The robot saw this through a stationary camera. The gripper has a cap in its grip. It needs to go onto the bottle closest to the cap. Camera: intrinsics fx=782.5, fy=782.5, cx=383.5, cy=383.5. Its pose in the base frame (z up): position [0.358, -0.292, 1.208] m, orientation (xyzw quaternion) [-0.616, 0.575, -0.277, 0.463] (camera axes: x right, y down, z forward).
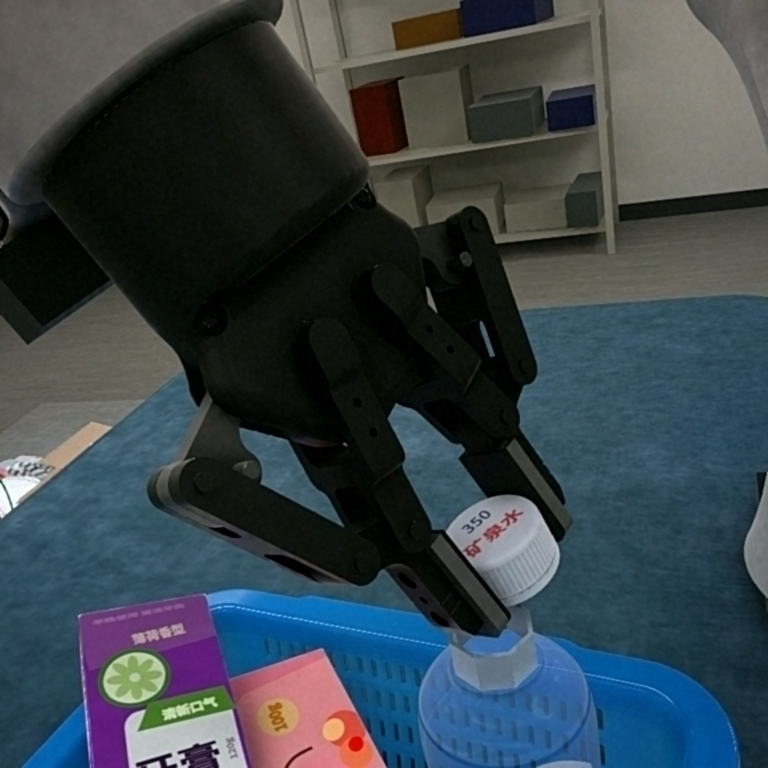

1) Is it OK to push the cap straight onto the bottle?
No. Swing the cap's upper end 16° to the right, pivoting on its lower end. Shift the cap 9.1 mm to the left and 11.6 mm nearer to the camera. Then slide it straight on.

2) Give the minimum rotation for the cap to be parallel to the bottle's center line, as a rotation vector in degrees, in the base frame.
[16, 4, 0]

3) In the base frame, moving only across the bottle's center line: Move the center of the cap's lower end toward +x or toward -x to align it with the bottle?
-x

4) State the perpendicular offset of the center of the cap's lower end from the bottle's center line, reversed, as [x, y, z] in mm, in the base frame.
[-13.0, 7.0, 0.0]

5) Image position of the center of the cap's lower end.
(509, 567)

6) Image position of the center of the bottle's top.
(489, 625)

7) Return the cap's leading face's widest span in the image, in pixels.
105 px

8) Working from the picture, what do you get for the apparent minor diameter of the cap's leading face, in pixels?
69 px

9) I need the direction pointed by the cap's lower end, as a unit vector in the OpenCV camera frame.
[0.46, 0.80, 0.40]

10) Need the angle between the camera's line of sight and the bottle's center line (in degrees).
47°

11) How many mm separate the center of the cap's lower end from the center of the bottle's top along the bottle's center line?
11.4 mm

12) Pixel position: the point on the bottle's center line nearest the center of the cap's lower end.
(484, 596)

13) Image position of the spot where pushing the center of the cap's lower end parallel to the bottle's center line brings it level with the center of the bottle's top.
(514, 596)
